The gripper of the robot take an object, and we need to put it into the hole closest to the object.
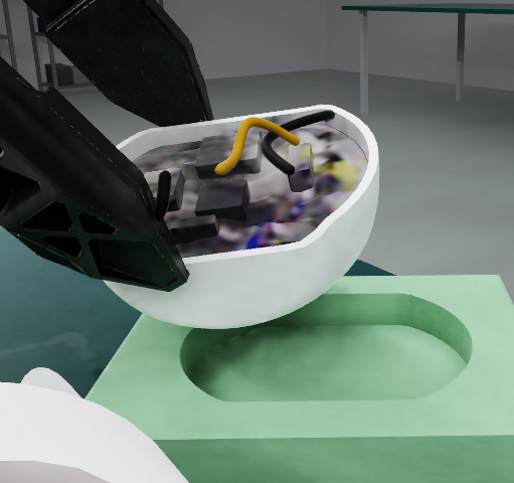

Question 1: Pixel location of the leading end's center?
x=249, y=255
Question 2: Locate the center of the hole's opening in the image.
x=327, y=339
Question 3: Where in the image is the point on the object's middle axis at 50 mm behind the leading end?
x=202, y=98
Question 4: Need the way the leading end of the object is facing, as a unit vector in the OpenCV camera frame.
[0.13, 0.78, 0.61]
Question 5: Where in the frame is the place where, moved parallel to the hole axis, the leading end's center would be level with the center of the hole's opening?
x=253, y=324
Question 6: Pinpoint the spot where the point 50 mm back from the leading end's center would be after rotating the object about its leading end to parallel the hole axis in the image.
x=238, y=78
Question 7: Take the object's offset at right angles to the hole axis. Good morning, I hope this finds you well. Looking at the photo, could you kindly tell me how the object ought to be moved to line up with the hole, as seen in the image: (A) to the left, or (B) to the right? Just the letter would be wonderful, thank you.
B
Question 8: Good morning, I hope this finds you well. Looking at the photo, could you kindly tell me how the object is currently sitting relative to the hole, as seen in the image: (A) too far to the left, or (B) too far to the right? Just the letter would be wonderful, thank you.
A
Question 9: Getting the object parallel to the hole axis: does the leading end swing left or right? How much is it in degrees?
Left, 9°
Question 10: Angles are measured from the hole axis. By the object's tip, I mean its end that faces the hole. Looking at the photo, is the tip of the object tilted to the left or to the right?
To the right.
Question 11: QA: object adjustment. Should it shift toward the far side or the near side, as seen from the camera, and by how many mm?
Near side, 13.4 mm
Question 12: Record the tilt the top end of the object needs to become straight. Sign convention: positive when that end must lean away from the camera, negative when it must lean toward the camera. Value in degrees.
18°
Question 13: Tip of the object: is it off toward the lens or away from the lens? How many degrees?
Away from the lens, 18°
